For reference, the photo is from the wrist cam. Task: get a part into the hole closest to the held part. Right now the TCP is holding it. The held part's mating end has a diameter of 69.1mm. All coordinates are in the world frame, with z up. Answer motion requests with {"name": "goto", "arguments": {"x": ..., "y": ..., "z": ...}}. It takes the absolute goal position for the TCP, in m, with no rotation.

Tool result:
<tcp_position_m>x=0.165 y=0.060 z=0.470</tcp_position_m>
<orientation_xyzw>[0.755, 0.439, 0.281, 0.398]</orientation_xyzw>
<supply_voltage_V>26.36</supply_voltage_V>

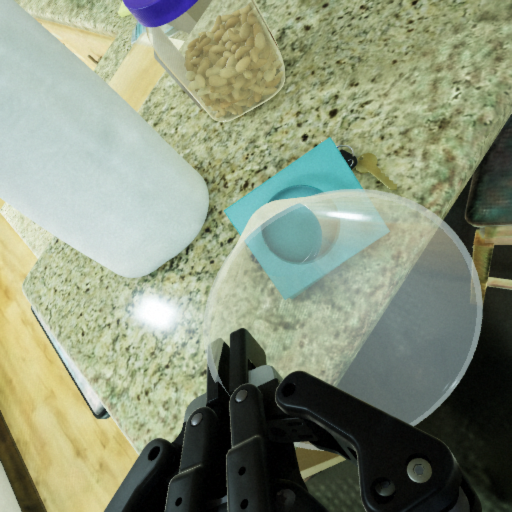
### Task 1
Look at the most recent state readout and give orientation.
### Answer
[0.755, 0.439, 0.281, 0.398]

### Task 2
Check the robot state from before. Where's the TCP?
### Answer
x=0.165 y=0.060 z=0.470

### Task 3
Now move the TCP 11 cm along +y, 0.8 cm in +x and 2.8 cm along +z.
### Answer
{"name": "goto", "arguments": {"x": 0.173, "y": 0.170, "z": 0.498}}
